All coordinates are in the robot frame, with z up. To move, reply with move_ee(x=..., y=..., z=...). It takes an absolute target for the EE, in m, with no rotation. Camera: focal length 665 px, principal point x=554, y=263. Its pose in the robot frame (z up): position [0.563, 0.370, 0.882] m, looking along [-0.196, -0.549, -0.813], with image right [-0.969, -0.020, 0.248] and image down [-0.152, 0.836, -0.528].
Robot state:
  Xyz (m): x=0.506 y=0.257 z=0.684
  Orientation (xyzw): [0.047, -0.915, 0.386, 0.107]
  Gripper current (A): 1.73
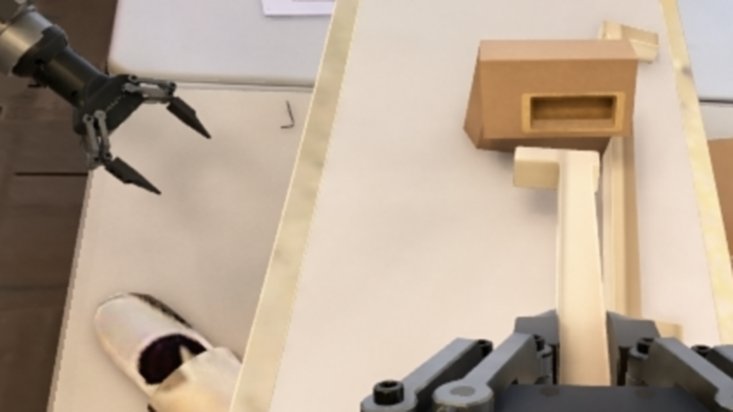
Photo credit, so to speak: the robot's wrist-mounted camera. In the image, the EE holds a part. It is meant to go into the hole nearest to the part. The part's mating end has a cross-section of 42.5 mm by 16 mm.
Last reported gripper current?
1.73 A
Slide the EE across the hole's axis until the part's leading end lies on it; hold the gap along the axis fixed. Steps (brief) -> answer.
Now at x=0.506 y=0.257 z=0.684
Move by x=-0.004 y=-0.008 z=0.021
x: 0.506 - 0.004 = 0.502
y: 0.257 - 0.008 = 0.249
z: 0.684 + 0.021 = 0.705
Final answer: move_ee(x=0.502, y=0.249, z=0.705)
